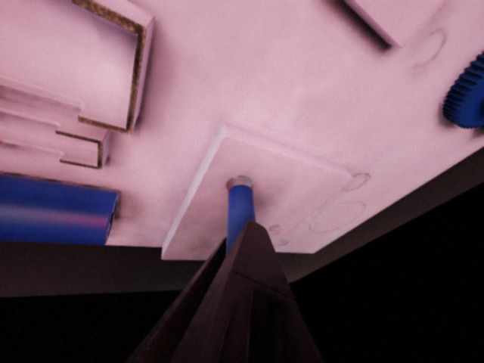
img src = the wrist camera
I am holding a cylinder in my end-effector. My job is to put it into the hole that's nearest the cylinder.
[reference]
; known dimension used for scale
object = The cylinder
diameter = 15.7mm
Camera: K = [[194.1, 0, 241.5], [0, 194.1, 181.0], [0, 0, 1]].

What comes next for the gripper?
Swing the cylinder's tail end 8.4 degrees right and 4.6 degrees to the far side, pivoting on its leading end. Then guide it straight in.
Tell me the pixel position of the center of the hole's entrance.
(239, 184)
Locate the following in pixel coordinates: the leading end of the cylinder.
(240, 193)
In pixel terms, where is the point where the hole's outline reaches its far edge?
(240, 192)
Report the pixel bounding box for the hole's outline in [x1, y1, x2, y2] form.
[226, 175, 251, 193]
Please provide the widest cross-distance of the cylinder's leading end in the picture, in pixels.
25
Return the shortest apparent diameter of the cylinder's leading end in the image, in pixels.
17
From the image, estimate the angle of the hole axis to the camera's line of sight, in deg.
49.6
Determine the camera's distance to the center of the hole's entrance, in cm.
12.5 cm
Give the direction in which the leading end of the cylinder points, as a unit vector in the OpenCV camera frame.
[-0.03, -0.70, 0.71]
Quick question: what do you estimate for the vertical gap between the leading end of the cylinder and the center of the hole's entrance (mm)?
7
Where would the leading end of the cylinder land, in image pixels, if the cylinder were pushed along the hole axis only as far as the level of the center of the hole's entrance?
(238, 184)
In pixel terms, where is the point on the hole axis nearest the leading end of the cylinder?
(241, 193)
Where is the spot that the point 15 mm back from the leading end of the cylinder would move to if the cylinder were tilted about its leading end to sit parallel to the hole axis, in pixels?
(245, 213)
